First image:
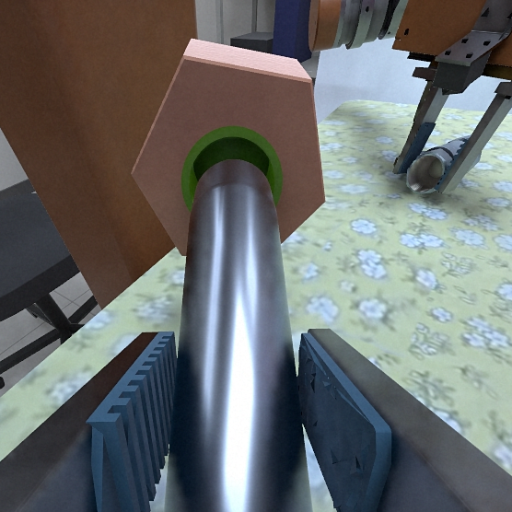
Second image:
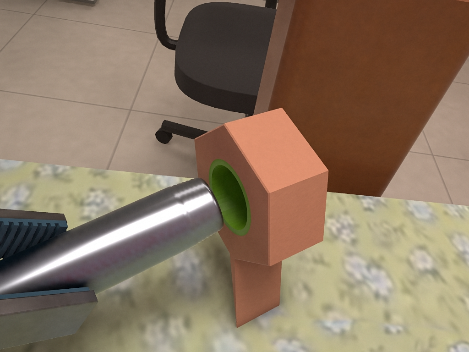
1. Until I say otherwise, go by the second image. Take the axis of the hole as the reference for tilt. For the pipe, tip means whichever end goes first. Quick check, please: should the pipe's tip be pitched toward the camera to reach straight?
No
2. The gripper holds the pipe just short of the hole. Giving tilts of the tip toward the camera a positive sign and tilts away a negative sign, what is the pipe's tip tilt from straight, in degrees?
+8°
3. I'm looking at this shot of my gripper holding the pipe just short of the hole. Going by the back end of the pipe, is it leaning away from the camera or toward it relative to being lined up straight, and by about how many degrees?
Away from the camera, 8°
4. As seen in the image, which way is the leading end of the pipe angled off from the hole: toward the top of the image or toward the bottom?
top
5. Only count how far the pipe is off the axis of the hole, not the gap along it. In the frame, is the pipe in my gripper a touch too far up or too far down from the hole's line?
up
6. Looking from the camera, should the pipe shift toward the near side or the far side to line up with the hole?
Far side
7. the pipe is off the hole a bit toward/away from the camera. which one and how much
toward, 1.7 mm
